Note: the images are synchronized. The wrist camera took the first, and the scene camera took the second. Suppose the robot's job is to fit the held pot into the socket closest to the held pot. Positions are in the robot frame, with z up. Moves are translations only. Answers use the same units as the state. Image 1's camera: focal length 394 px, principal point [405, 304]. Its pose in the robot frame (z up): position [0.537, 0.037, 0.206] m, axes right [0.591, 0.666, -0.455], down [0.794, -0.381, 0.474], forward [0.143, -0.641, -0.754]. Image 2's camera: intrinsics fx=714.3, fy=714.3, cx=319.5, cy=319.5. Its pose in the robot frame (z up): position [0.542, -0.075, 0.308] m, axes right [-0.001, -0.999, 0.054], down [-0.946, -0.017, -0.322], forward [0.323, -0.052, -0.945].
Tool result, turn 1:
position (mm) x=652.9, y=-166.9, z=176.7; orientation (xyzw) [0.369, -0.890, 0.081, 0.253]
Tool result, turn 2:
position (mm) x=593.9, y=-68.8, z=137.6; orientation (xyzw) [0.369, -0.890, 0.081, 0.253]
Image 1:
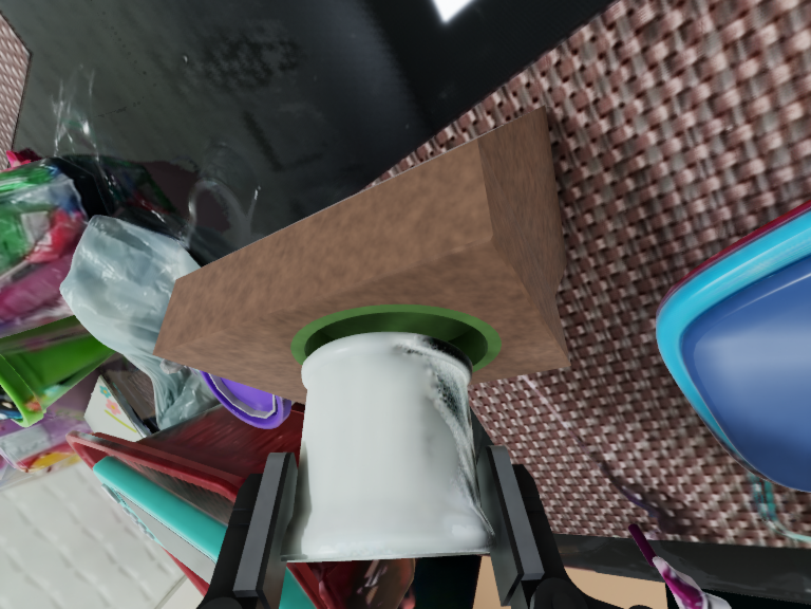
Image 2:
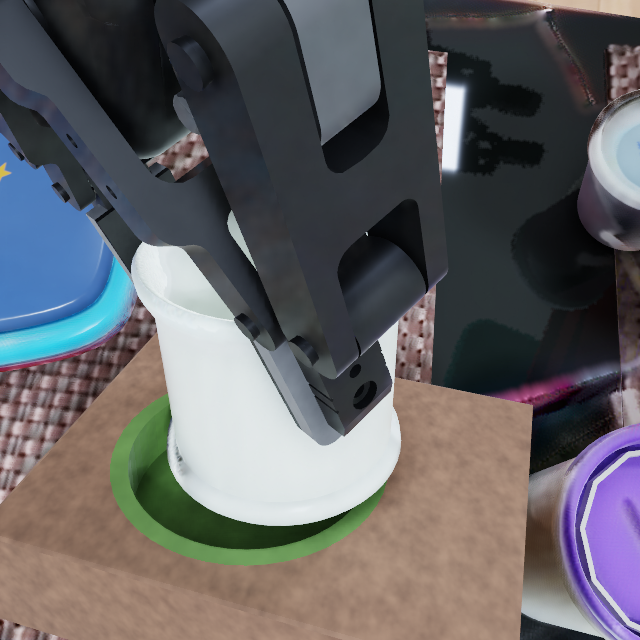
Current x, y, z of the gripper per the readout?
x=593.9, y=-68.8, z=137.6
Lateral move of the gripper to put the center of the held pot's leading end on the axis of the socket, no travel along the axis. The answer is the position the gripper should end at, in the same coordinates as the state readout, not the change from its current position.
x=591.3, y=-59.6, z=139.7
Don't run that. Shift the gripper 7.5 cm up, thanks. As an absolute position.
x=593.9, y=-68.8, z=212.6
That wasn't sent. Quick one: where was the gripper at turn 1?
x=652.9, y=-166.9, z=176.7
